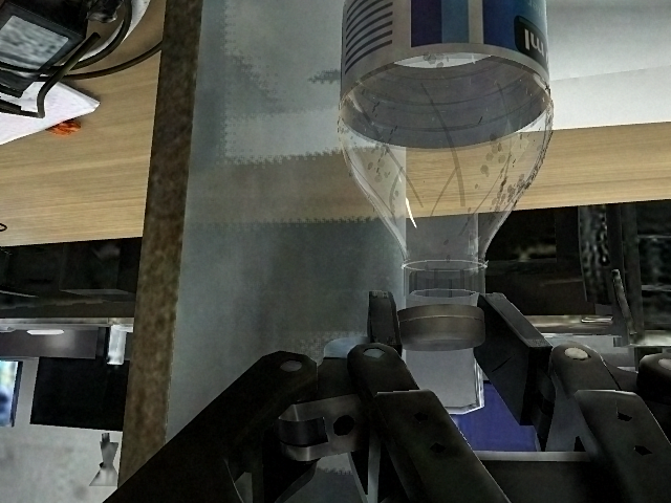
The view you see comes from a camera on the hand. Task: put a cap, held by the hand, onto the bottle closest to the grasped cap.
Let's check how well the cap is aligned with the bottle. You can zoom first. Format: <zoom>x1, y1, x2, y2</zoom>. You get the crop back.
<zoom>350, 210, 510, 370</zoom>
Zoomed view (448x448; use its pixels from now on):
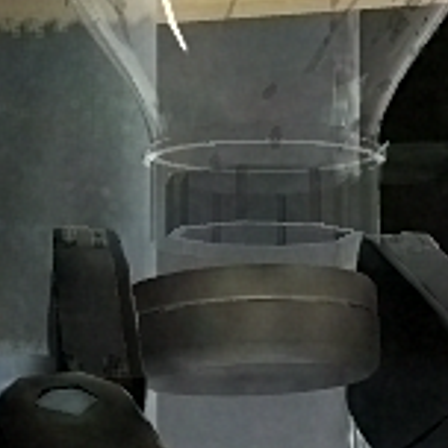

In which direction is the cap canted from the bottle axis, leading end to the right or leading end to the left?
left

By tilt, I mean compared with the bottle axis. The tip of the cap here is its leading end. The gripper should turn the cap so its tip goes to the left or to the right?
So the tip goes to the right.

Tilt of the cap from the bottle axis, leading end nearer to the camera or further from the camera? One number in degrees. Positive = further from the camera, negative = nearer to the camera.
5

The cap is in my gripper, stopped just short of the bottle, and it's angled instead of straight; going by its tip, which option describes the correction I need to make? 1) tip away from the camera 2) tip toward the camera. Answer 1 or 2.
2

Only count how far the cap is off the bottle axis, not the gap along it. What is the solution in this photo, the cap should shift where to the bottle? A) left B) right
B

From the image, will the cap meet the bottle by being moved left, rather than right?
No

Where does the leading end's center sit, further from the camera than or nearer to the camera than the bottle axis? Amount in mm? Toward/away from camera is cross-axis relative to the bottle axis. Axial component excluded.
Can't tell exactly from this view: probably between 9.0 mm nearer and 1.0 mm further. A closer look or another angle would help.
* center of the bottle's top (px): [263, 235]
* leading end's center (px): [245, 290]
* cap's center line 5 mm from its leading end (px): [248, 337]
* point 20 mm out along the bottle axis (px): [265, 425]
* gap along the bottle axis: 6.1 mm
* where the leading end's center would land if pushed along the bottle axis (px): [244, 232]
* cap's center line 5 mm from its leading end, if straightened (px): [246, 337]
